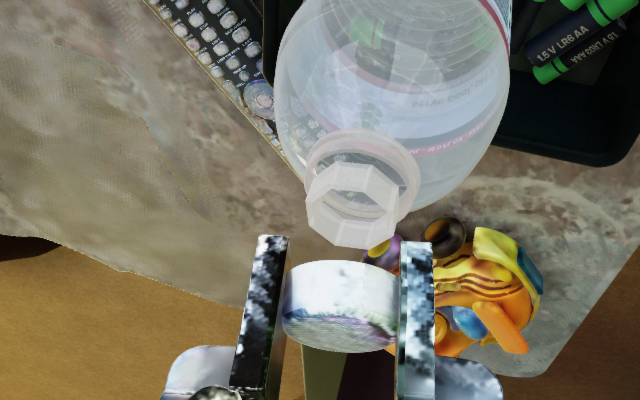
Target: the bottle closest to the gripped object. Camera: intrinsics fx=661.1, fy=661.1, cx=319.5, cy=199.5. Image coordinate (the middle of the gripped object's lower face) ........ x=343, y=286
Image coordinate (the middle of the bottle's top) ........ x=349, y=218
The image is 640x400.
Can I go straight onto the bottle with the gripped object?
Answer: Not yet. Swing the gripped object's back end 10° left and 12° toward the camera, pivoting on its leading end. Move the gripped object 3.0 mm left and 6.3 mm toward the camera. Then slide it straight on.
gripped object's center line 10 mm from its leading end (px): x=340, y=330
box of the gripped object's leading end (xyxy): [283, 259, 405, 310]
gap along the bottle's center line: 14.3 mm
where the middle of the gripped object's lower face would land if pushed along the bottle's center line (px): x=357, y=239
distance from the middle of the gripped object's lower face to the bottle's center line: 6.9 mm
